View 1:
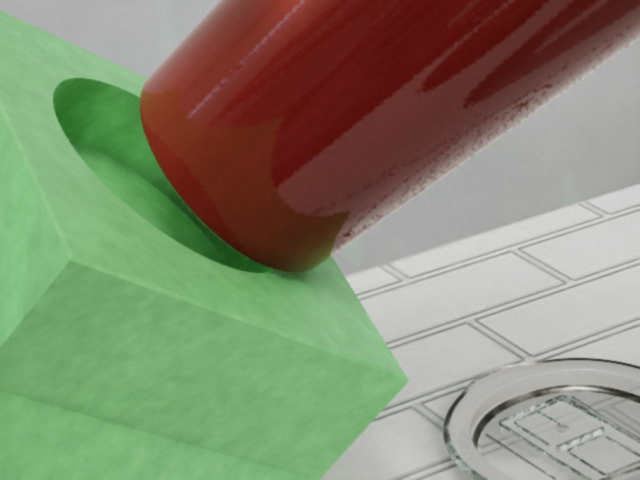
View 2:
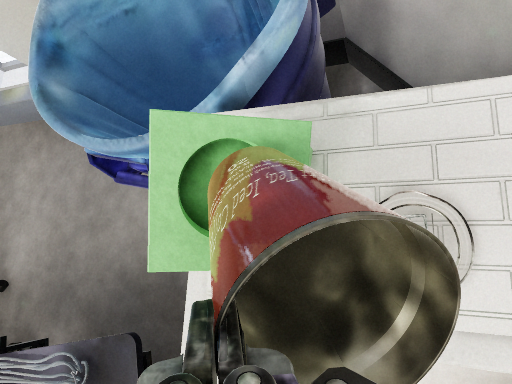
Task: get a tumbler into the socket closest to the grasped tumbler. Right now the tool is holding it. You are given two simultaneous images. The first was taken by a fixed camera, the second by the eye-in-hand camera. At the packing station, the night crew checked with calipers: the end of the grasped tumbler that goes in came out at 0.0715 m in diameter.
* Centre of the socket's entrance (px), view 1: (172, 173)
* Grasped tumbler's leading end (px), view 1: (232, 172)
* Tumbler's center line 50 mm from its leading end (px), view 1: (361, 59)
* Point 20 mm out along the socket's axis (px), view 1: (216, 117)
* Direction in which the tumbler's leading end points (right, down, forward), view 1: [-0.69, 0.57, 0.43]
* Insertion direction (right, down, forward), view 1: [-0.62, 0.72, 0.32]
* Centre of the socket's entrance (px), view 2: (231, 190)
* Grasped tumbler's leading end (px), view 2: (255, 192)
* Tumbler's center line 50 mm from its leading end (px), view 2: (273, 221)
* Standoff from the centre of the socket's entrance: 7 mm
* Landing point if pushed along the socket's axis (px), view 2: (253, 191)
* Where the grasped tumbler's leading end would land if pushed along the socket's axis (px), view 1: (216, 191)

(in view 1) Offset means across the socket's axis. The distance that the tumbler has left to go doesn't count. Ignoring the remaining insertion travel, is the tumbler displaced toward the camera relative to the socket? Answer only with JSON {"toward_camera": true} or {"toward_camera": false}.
{"toward_camera": false}

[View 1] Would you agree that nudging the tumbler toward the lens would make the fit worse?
No

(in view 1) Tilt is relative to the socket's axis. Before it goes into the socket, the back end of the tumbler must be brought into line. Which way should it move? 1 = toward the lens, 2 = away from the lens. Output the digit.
2

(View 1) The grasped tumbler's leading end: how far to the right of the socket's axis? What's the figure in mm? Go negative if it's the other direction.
13

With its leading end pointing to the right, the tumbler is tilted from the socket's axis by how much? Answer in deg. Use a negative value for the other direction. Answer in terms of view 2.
-1
